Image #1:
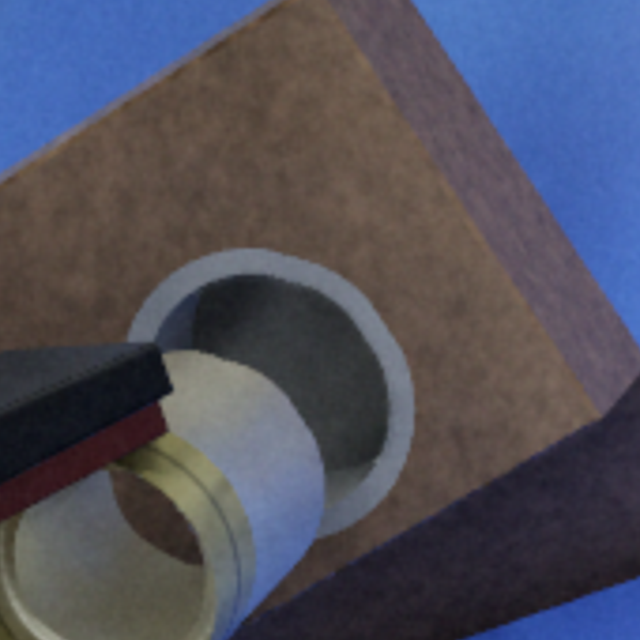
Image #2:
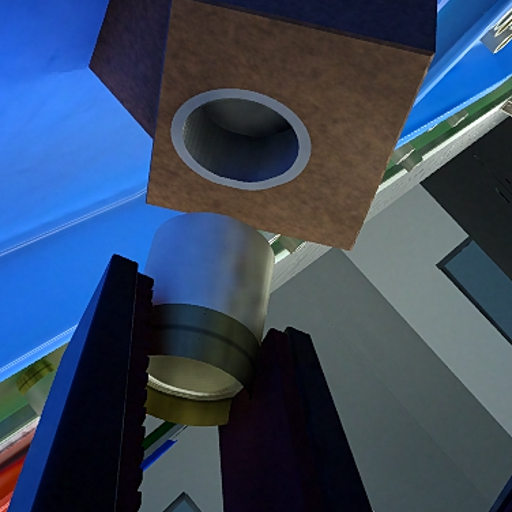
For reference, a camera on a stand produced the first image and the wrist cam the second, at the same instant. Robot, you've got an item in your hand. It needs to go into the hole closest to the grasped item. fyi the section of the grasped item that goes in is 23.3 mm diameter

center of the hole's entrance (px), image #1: (266, 396)
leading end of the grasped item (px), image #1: (202, 473)
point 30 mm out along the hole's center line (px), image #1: (162, 501)
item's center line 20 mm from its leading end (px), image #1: (128, 547)
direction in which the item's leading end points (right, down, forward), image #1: [0.28, -0.36, 0.89]
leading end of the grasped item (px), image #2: (213, 251)
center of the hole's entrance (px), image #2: (240, 142)
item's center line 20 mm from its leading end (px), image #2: (193, 341)
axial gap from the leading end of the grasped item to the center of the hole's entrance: 26.3 mm
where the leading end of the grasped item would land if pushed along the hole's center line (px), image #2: (237, 151)
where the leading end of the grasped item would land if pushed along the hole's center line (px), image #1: (292, 383)

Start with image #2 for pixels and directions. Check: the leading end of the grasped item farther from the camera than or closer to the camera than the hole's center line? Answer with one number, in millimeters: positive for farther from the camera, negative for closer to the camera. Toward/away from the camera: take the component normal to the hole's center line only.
3.0

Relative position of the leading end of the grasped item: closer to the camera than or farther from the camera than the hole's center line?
farther

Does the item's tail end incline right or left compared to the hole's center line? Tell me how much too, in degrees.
0 degrees

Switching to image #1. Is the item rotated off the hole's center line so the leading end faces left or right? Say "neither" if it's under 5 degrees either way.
neither
